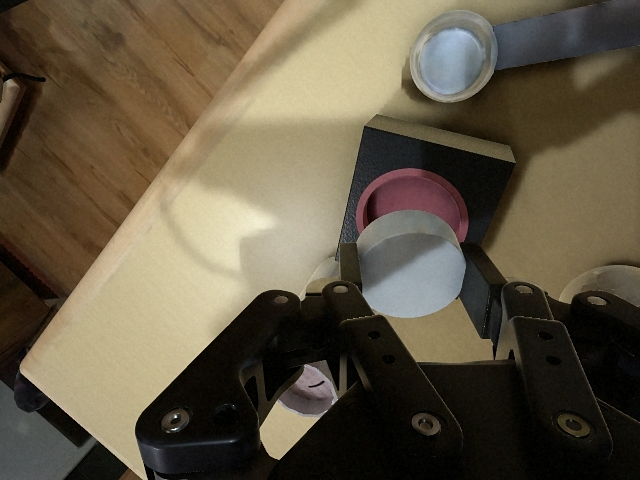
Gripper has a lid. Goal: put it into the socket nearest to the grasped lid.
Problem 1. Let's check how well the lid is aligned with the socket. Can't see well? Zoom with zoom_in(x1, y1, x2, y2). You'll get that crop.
zoom_in(280, 100, 520, 340)
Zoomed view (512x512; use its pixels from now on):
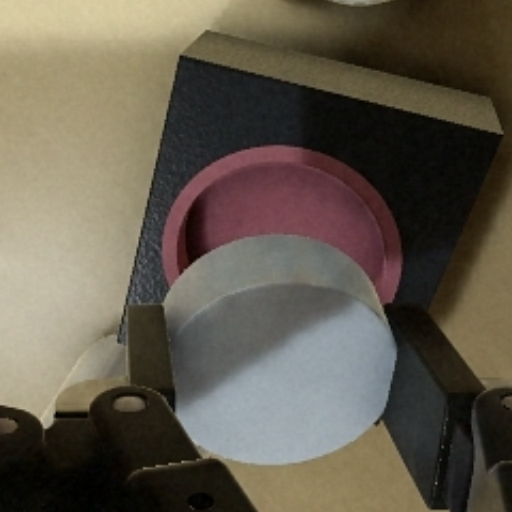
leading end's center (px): (267, 328)
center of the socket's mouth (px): (276, 260)
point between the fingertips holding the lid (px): (268, 346)
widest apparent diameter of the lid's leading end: 223 px
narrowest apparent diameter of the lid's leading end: 176 px
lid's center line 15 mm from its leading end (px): (277, 375)
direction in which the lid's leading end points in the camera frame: [0.05, -0.56, 0.83]
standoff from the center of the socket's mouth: 40.9 mm
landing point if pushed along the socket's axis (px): (289, 249)

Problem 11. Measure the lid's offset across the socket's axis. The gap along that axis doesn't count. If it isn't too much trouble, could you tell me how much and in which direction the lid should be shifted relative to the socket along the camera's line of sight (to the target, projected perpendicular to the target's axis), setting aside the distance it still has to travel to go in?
3.6 mm away from the camera

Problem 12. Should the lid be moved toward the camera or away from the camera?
away from the camera

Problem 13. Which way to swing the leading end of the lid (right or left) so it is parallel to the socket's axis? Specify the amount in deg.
right, 16°

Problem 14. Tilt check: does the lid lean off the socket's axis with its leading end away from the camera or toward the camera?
toward

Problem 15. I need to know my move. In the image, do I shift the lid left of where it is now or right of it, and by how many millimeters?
Left of it, 2.1 mm

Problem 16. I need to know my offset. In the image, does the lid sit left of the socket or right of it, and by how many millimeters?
Right of it, 2.1 mm
